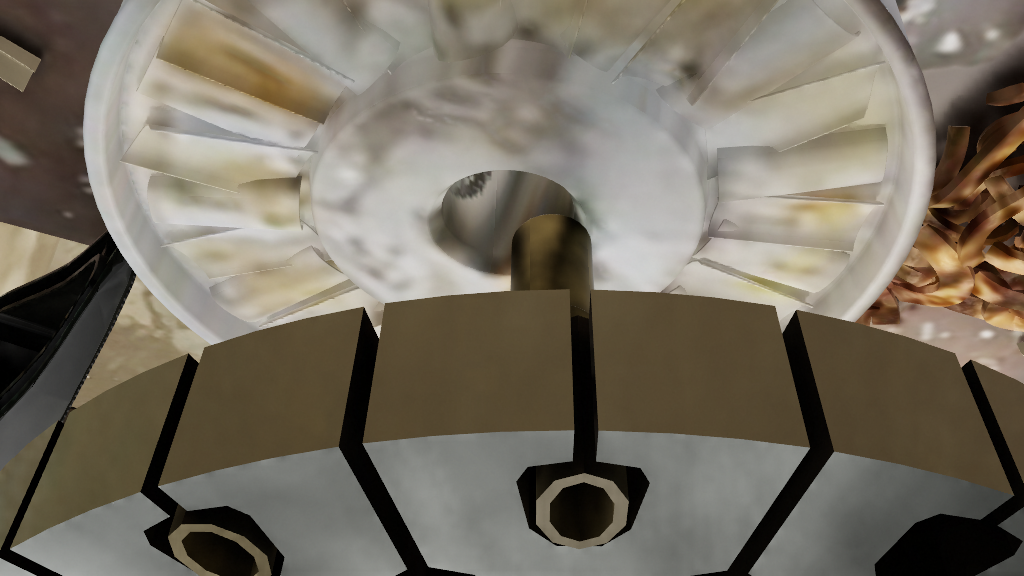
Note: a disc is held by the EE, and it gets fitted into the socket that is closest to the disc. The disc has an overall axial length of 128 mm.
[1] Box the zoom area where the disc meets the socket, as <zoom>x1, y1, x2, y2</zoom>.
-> <zoom>370, 60, 810, 500</zoom>
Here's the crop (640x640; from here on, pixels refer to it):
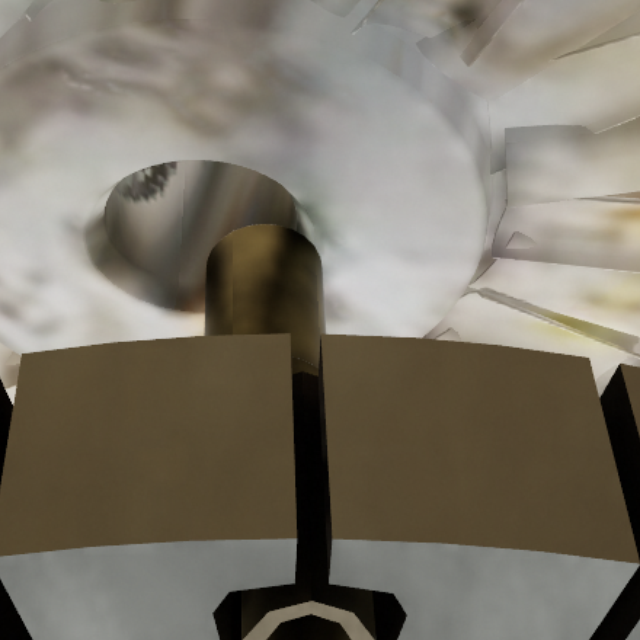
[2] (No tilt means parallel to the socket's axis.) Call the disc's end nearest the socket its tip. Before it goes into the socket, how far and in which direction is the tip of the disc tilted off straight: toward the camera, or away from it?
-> 9° away from the camera
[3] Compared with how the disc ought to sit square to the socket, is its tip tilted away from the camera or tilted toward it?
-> Away from the camera
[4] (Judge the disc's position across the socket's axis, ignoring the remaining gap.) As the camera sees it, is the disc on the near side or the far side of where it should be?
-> the far side
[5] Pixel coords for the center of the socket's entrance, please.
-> (199, 241)
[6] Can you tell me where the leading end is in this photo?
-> (264, 267)
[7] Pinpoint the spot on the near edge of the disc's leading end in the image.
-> (266, 222)
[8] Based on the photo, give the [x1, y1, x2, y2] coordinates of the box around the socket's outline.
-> [88, 163, 311, 311]
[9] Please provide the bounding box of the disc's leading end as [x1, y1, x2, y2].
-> [206, 222, 322, 310]
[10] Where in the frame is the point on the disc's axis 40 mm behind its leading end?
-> (268, 545)
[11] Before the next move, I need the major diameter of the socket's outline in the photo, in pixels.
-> 223 px
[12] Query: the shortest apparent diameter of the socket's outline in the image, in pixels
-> 148 px
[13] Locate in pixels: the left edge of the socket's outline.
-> (87, 239)
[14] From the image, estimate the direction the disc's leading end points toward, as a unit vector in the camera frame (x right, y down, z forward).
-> [0.02, -0.68, 0.73]
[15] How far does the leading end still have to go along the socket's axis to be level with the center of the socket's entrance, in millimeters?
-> 1 mm
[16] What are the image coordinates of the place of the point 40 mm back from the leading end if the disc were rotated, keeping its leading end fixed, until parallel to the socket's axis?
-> (262, 582)
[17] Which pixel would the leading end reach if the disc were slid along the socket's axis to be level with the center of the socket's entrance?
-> (264, 258)
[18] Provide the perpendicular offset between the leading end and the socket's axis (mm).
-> 8 mm
